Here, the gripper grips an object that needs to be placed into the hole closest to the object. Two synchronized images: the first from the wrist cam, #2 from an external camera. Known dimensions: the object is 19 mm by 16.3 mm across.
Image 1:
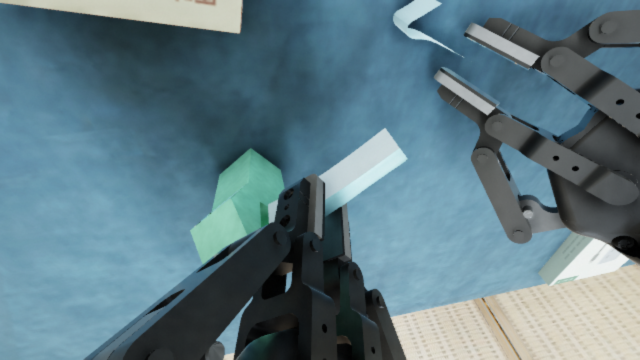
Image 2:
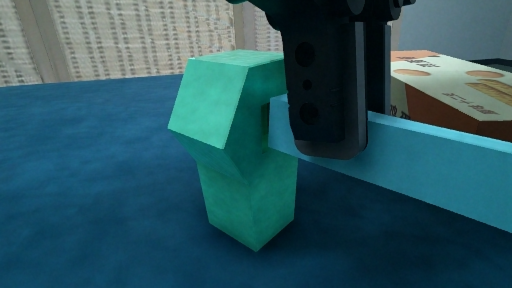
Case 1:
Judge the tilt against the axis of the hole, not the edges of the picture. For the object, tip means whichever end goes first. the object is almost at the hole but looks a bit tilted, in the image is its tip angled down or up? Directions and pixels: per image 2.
its tip is angled up.
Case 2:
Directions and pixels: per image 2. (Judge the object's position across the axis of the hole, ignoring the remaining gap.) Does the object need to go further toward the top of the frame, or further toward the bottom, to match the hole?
Further toward the bottom
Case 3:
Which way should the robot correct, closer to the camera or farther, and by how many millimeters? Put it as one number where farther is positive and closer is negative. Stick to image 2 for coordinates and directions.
+2.5 mm
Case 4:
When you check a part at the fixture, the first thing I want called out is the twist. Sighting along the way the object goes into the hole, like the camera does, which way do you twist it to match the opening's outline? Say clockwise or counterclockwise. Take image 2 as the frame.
counterclockwise
